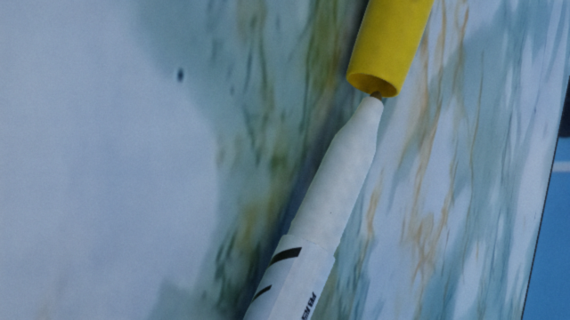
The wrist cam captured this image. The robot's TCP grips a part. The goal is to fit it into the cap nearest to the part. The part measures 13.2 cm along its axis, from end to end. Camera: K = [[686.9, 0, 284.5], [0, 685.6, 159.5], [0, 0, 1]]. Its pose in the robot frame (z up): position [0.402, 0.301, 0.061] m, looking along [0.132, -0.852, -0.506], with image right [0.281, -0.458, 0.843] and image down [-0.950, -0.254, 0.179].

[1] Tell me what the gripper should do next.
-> Tilt the part's tail end 5° right and 7° farther from the camera, pivoting on its leading end. Shift the part 1 mm left. Then guide it straight in.

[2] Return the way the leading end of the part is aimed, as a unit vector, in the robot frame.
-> [0.97, -0.24, 0.03]

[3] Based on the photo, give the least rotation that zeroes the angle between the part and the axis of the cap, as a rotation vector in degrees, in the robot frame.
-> [0, 1, 8]

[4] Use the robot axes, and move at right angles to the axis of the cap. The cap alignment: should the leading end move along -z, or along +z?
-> -z

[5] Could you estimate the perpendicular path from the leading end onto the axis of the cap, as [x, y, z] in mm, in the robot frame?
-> [0.1, 1.1, -1.1]
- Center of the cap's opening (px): [372, 85]
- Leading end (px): [378, 91]
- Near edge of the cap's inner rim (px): [375, 76]
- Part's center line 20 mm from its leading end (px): [337, 184]
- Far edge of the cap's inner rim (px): [369, 93]
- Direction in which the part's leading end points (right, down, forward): [0.41, -0.85, 0.32]
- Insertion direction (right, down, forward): [0.34, -0.92, 0.22]

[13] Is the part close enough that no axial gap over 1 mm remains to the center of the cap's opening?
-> Yes
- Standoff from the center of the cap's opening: 1 mm
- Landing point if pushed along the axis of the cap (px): [379, 88]
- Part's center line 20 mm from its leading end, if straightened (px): [344, 190]
